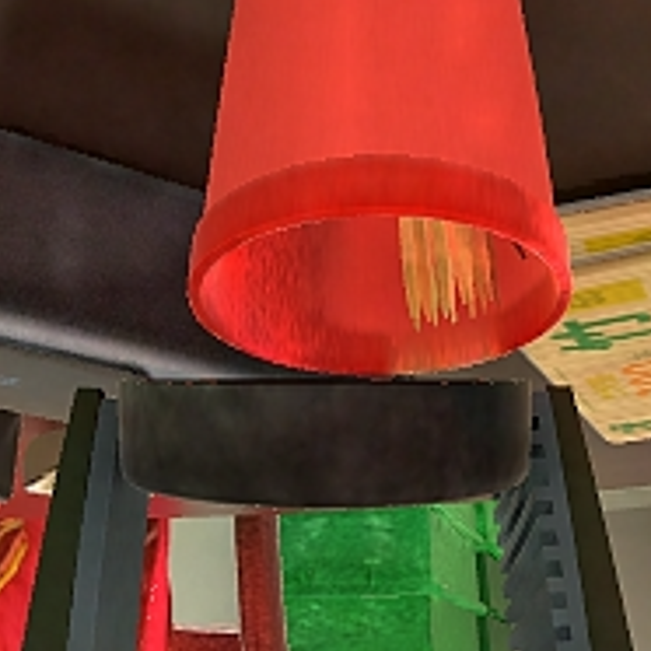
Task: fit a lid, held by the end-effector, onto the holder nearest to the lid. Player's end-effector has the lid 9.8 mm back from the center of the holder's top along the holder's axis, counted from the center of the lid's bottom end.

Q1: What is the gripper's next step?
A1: Tilt the lid's rear end 21 deg nearer to the camera, pivoting on its leading end. Shift the lid 0.0071 m to the right and 0.0006 m nearer to the camera. Then guide it straight on.

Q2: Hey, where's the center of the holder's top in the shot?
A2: (380, 309)

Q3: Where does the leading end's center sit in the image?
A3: (324, 381)

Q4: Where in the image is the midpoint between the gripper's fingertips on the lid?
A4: (324, 440)

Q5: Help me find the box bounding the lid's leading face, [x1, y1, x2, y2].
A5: [118, 379, 532, 384]

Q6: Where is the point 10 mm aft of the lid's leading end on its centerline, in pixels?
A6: (324, 459)

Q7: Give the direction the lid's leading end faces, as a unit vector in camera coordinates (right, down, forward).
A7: [0.00, -1.00, 0.05]

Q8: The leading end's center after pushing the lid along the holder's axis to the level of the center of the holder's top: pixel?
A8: (326, 311)

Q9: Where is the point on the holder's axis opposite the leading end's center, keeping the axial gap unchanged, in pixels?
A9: (380, 379)
